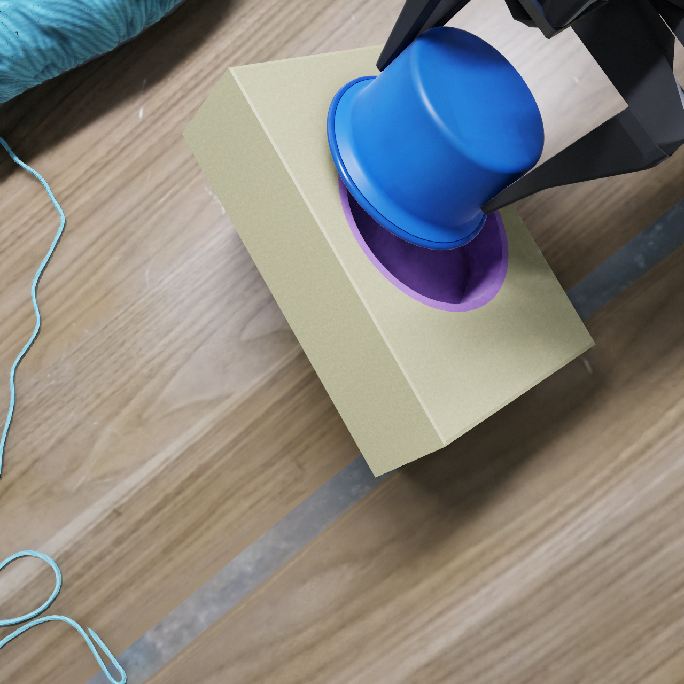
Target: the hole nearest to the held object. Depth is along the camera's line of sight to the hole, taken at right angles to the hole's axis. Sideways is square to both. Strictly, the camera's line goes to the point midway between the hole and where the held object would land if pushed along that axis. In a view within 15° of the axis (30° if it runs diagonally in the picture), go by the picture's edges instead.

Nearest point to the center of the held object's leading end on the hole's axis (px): (443, 202)
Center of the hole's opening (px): (428, 214)
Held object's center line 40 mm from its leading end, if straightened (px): (473, 106)
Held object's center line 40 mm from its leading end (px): (473, 105)
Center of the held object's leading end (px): (409, 162)
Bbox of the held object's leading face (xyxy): [325, 79, 485, 251]
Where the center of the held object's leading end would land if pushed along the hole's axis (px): (395, 175)

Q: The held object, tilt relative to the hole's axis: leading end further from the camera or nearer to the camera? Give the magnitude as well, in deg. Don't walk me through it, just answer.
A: 0°

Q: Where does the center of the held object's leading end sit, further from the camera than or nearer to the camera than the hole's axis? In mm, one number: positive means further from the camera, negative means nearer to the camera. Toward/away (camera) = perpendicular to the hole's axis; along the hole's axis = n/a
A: -0.9
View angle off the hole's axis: 51°
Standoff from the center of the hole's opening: 10.1 mm
